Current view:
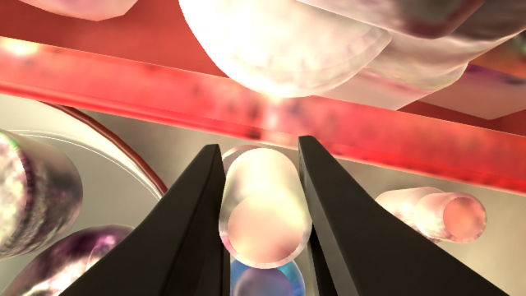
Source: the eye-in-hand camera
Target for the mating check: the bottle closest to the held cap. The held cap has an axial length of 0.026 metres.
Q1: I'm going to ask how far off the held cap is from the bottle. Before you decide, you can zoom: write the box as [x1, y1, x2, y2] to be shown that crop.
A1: [170, 110, 330, 270]
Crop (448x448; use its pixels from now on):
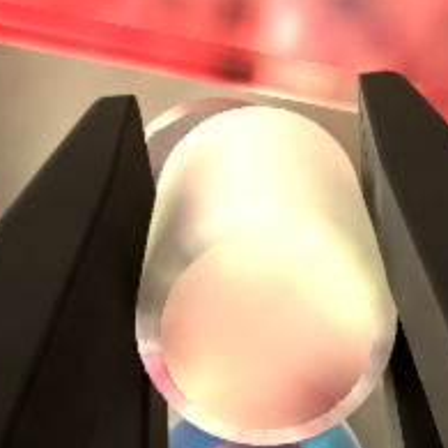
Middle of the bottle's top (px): (206, 180)
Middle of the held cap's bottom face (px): (257, 200)
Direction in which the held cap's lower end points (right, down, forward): [-0.02, -0.25, 0.97]
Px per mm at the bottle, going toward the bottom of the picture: 11.5

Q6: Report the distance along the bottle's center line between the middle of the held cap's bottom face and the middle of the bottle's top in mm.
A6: Unclear from nearly end-on: probably 0 to 12 mm. A side view would help.

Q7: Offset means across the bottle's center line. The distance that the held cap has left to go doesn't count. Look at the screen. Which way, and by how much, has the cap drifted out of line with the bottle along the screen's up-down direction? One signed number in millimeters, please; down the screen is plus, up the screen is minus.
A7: +2 mm
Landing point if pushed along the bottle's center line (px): (257, 204)
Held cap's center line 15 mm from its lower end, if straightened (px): (256, 190)

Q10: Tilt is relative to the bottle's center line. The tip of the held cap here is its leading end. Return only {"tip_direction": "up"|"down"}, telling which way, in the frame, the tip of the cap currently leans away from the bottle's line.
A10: {"tip_direction": "up"}

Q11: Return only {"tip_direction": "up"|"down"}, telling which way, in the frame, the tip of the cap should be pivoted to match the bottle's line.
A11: {"tip_direction": "down"}
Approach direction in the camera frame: [0.00, 0.12, 0.99]
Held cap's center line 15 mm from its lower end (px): (262, 268)
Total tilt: 21.5 degrees
